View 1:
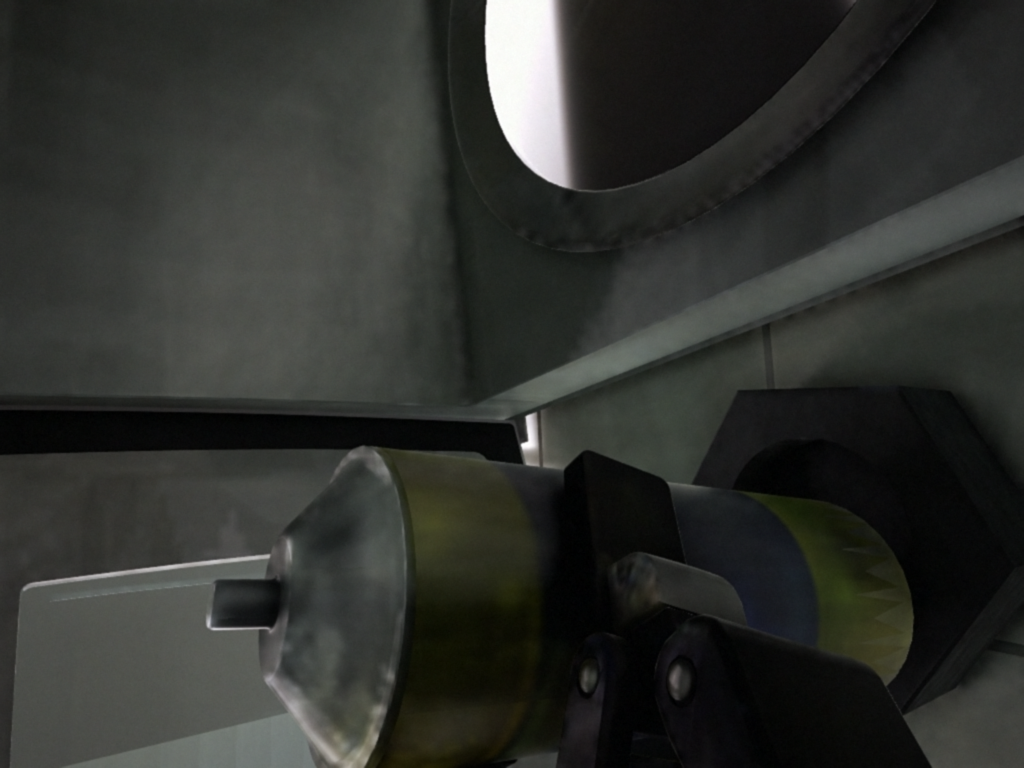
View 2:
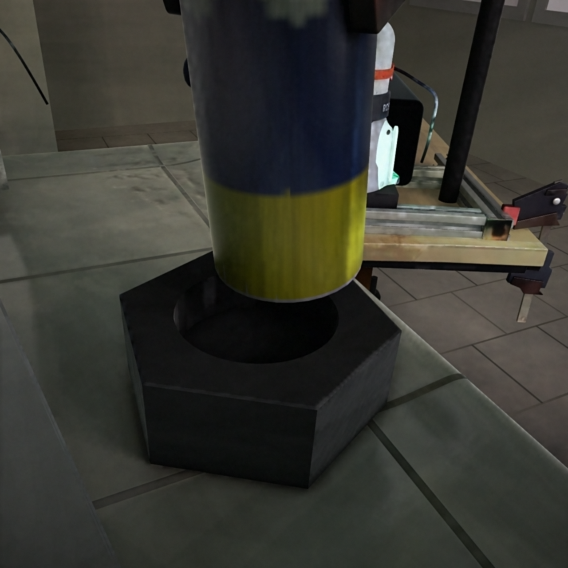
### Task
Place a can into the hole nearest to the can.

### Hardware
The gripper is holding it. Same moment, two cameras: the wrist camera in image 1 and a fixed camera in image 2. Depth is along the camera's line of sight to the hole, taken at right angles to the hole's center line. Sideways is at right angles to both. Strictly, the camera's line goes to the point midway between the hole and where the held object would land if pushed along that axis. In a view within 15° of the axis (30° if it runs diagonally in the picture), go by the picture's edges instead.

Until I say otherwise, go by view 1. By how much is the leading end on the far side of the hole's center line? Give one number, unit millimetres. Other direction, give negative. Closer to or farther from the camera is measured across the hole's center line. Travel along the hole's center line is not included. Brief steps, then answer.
View 1: leading end at (811,597), hole at (808,533)
View 2: leading end at (288,258), hole at (257,310)
Let g be the gap along the axis, d the offset away from view 1's camera, and s the offset downward in view 1
s ≈ 18.4 mm
In view 1 it looks 3.7 mm out along the axis: 0.52 g + 0.85 d - 0.07 s = 3.7
In view 2 it looks 20.9 mm out along the axis: 0.83 g - 0.42 d + 0.37 s = 20.9
Solving: g = 15.2 mm, d = -3.5 mm
Answer: -3.5
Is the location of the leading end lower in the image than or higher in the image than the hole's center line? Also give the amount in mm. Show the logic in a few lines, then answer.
Leading end at (811,597), hole at (808,533)
Gap along the axis ≈ 15.2 mm
Pushed straight in, it lands at (838,590)
Its miss has a component of 62.3 px toward the bottom of the picture
Scale that way ≈ 3.39 px/mm
Offset = 62.3 / 3.39 = 18.4 mm
Answer: Lower, 18.4 mm
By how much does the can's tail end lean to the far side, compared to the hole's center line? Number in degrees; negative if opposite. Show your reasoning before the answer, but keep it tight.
If it were straight, the can would be seen about 32° from end-on
It's seen about 33° from end-on
Its tail end leans 33 - 32 = 1° to the far side, so its leading end points to the near side
Answer: +1
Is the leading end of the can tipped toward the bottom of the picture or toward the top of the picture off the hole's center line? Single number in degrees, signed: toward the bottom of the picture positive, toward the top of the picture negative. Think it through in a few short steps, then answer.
Leading end at (811,597)
50 mm back along its center line: (695,598)
If it were straight, that would be at (702,624)
The difference has a component of 27.3 px toward the top of the picture
At about 4.26 px/mm, that's 27.3 / 4.26 = 6.4 mm
Its tail end leans asin(6.4 / 50) = 7° that way, so its leading end points toward the bottom of the picture
Answer: +7
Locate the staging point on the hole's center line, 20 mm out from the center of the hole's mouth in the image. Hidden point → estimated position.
(772,538)
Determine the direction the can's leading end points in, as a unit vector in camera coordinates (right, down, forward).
[0.84, 0.17, 0.51]
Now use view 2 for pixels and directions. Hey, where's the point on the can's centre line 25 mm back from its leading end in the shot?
(286,200)
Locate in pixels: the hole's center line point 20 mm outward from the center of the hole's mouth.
(258,264)
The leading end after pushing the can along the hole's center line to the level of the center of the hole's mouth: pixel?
(286,291)
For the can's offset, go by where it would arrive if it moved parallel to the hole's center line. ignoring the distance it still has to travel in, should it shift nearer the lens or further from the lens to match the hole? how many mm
nearer the lens, 15.2 mm
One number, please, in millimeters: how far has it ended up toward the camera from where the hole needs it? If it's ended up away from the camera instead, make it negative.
-15.2 mm
